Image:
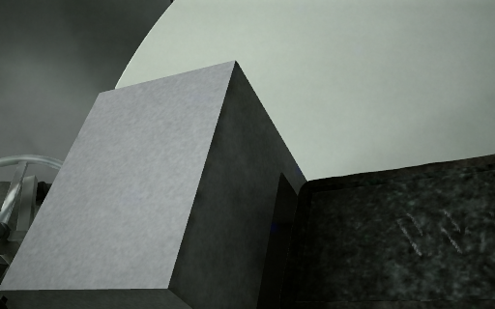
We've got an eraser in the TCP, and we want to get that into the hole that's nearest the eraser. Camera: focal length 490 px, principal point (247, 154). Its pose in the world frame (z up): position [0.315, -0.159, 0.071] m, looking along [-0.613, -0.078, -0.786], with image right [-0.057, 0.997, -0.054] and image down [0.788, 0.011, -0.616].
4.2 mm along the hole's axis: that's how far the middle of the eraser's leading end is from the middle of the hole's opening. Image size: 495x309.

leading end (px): (306, 266)
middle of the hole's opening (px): (288, 260)
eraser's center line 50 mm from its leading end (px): (470, 258)
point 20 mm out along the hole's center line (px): (348, 258)
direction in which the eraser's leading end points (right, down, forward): [-0.87, 0.16, 0.47]
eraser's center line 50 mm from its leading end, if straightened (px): (471, 261)
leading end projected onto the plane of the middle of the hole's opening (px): (294, 266)
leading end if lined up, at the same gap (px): (301, 260)

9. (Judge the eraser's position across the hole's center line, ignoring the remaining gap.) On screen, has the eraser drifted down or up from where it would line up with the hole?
Down

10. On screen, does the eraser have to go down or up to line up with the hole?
Up

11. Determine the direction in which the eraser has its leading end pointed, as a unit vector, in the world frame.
[-0.12, -0.90, -0.42]

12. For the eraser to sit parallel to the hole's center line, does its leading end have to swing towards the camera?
yes

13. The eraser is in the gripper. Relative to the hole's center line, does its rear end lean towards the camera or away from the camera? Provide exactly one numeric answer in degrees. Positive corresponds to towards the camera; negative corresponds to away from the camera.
2.5

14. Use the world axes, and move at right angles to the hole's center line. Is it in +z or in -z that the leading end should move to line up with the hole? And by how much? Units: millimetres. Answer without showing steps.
+z, 4.6 mm

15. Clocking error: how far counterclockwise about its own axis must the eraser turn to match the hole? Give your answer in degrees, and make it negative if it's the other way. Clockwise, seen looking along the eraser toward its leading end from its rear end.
2.5

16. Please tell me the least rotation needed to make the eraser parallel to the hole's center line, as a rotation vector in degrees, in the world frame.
[-3, 0, 0]

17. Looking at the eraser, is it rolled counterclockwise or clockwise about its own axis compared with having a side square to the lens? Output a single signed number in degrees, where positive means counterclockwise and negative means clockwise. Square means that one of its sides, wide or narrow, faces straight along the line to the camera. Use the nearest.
-30.2

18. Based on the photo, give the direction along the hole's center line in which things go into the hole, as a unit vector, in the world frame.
[-0.12, -0.92, -0.38]

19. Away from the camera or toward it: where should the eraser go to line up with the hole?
Toward it

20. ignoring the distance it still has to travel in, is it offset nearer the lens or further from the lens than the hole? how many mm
further from the lens, 4.6 mm
